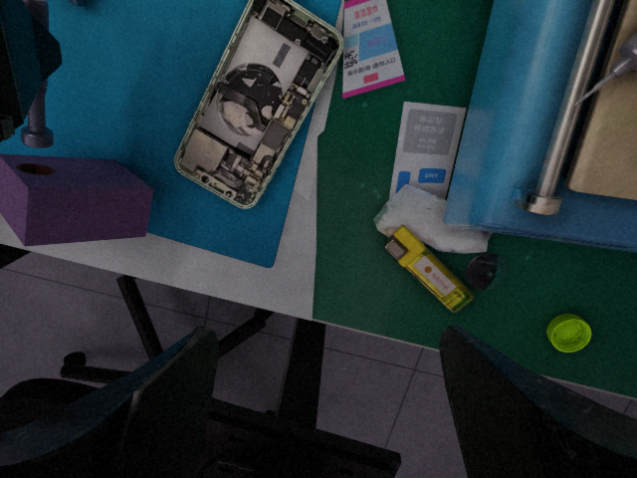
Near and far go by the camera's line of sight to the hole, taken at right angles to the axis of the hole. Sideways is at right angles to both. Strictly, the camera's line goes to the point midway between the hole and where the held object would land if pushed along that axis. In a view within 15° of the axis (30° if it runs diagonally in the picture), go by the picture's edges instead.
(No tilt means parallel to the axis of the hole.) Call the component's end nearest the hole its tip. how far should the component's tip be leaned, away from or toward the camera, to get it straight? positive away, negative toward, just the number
-7°
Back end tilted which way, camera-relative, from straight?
Toward the camera.
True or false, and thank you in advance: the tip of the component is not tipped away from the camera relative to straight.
False
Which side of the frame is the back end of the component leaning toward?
Left
